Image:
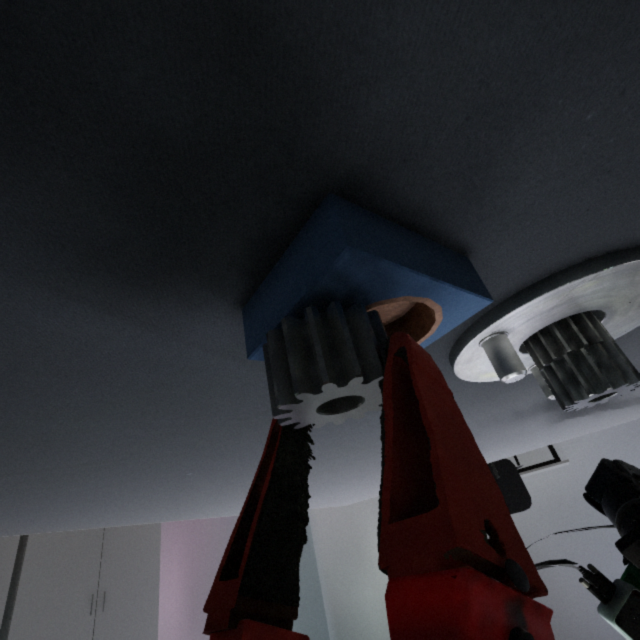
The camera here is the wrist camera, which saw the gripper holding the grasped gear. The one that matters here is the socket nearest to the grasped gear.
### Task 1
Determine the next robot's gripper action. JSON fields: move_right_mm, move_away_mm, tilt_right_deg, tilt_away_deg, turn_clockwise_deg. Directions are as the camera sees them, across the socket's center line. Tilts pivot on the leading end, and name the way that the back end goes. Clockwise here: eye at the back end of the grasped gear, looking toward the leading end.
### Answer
{"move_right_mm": 21.1, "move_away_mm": 18.3, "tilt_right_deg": 0, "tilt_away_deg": -1, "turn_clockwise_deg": 0}
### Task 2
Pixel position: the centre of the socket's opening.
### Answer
x=382, y=334
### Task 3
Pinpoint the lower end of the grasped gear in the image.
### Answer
x=323, y=337
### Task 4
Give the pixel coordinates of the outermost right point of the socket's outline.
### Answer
x=436, y=318
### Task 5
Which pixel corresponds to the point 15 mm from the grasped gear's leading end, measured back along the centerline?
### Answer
x=333, y=376
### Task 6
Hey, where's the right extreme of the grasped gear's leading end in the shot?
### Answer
x=382, y=319
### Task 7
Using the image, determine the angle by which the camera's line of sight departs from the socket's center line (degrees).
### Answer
63.0
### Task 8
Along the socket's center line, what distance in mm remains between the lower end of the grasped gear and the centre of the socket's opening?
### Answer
3.6 mm
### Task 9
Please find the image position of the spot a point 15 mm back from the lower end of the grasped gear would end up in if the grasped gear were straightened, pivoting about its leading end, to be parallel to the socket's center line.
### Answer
x=333, y=375
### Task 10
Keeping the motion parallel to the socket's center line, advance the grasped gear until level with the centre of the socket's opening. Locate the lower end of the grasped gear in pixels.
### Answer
x=321, y=328
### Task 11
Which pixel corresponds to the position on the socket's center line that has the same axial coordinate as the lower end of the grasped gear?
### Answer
x=385, y=342
